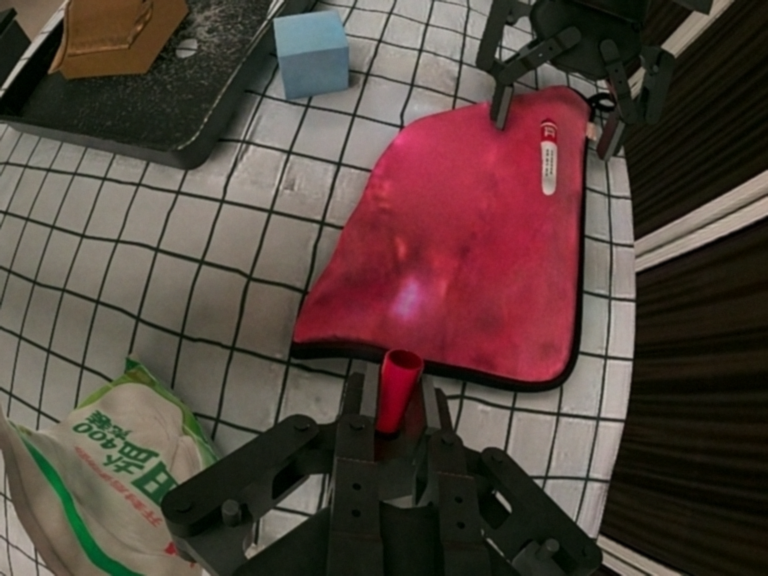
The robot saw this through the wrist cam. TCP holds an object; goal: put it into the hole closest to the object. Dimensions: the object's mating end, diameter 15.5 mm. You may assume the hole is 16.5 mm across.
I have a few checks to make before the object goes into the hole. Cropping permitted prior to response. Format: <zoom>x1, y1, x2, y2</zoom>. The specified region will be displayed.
<zoom>300, 300, 460, 460</zoom>
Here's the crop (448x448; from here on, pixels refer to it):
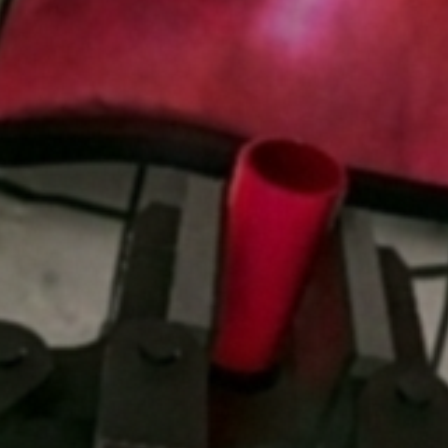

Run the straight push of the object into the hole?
Not yet. Tilt the object's back end 7 degrees farther from the camera, pivoting on its leading end. Then guide it straight in.
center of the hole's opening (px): (233, 362)
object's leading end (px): (237, 346)
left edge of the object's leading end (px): (196, 333)
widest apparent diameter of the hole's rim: 99 px
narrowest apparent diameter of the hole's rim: 55 px
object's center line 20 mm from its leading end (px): (267, 254)
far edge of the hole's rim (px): (242, 336)
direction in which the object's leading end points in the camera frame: [-0.23, 0.90, 0.36]
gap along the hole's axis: 3 mm
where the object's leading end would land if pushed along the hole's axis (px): (232, 360)
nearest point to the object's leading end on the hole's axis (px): (238, 347)
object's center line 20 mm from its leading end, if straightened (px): (270, 246)
